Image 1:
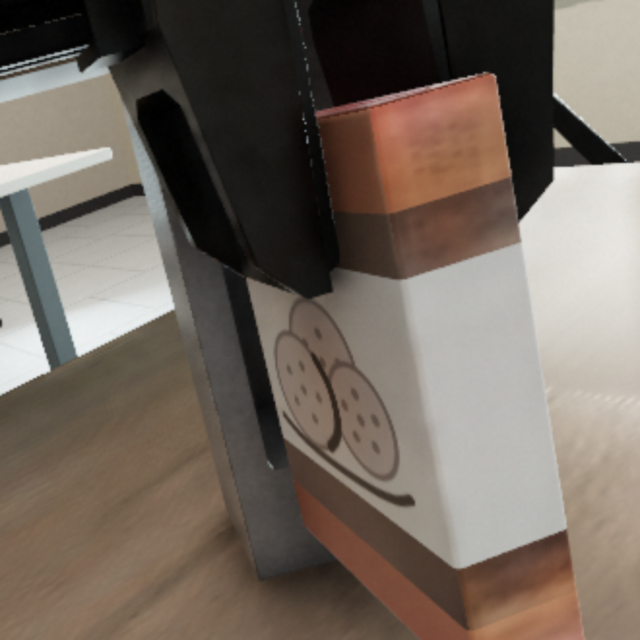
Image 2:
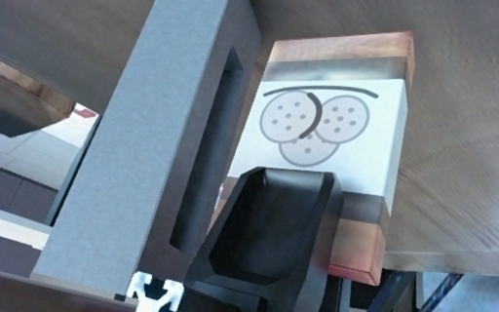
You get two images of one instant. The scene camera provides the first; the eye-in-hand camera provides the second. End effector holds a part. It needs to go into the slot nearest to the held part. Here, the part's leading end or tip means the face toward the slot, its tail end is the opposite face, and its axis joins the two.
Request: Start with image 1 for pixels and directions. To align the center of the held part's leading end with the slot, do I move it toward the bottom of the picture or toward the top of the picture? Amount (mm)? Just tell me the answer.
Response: Up, 3.2 mm

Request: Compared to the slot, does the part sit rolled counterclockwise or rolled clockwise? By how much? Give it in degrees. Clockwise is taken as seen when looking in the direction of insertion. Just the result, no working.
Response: Clockwise, 1°

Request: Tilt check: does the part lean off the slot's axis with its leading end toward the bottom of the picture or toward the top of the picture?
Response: Down

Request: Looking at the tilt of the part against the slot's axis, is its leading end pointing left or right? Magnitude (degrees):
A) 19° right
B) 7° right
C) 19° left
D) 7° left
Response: D

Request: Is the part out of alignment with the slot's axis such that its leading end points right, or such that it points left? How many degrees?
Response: Left, 7°
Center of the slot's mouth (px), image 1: [271, 295]
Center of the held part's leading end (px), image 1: [299, 333]
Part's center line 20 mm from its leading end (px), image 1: [361, 359]
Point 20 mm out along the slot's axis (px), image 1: [307, 325]
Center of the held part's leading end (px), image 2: [253, 137]
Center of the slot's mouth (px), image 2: [212, 143]
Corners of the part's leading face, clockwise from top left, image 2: [275, 38], [288, 66], [228, 250], [204, 235]
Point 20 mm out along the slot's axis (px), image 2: [266, 147]
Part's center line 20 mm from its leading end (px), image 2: [308, 141]
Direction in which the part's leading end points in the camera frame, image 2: [-0.87, -0.08, 0.49]
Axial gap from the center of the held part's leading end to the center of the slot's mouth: 14.4 mm
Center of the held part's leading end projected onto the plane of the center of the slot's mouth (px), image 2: [215, 134]
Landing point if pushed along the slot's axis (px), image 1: [274, 311]
